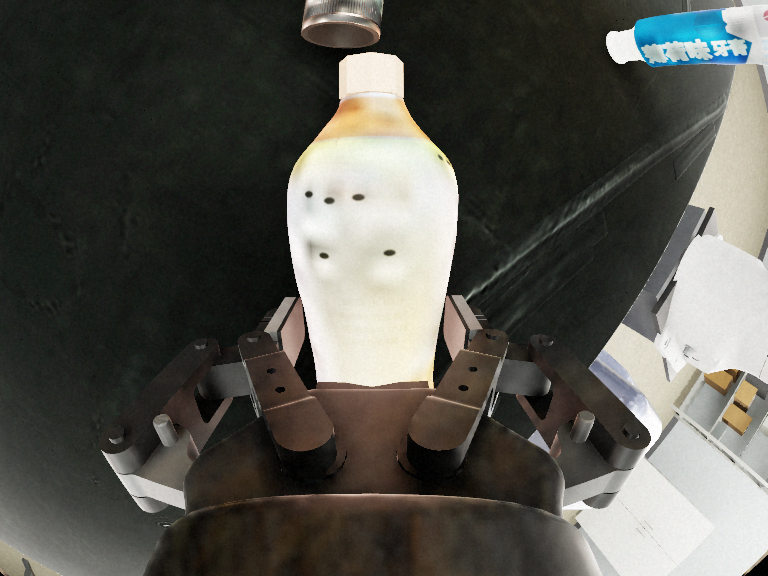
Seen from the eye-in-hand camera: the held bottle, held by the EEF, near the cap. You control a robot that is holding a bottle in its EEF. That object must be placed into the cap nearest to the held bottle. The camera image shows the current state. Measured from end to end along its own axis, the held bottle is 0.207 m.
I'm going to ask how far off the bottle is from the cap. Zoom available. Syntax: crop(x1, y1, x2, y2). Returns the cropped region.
crop(250, 0, 530, 280)
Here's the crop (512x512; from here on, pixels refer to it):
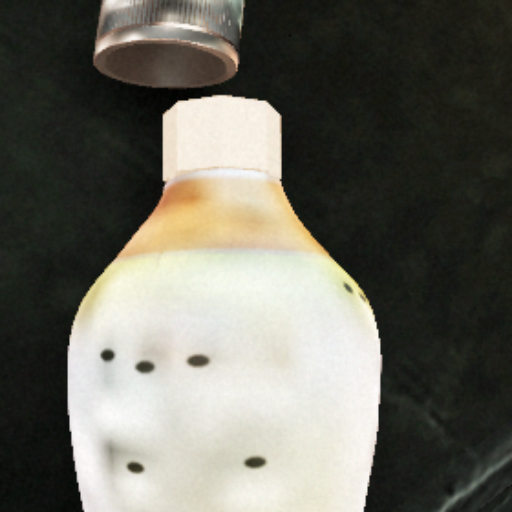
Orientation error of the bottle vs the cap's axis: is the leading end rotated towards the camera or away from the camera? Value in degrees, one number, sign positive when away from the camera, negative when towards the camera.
1
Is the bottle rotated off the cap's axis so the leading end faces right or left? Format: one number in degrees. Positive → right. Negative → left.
-5
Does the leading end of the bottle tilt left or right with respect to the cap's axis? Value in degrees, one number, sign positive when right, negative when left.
-5
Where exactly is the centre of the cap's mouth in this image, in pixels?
(165, 65)
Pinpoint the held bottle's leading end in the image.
(221, 113)
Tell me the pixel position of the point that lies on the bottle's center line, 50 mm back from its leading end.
(222, 334)
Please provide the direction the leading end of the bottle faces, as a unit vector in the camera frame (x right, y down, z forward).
[0.00, -0.94, -0.35]
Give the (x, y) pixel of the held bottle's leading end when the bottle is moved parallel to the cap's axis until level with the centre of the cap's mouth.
(225, 71)
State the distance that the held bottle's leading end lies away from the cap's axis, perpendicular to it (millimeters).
13 mm
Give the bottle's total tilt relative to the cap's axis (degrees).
5°
